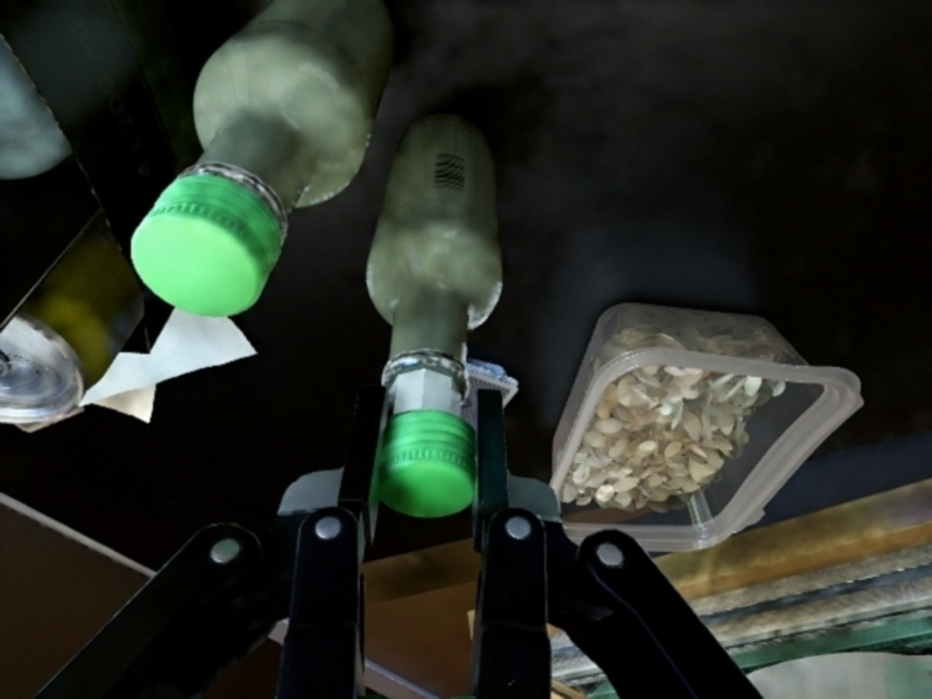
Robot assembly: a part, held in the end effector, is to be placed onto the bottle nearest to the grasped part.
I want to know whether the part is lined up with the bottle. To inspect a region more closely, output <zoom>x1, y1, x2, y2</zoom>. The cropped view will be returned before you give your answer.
<zoom>340, 380, 490, 530</zoom>
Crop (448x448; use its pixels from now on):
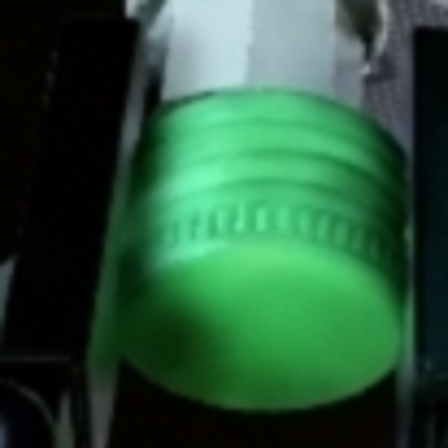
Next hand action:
Shift the part 2.4 mm to the left. Then push it straight on.
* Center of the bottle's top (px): (244, 158)
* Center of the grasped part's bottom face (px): (271, 170)
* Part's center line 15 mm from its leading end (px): (263, 316)
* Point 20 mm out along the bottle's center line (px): (227, 355)
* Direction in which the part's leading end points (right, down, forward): [-0.01, -0.69, 0.72]
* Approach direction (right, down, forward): [0.01, -0.69, 0.72]
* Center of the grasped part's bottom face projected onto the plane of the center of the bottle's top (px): (271, 160)
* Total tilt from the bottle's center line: 1 degree
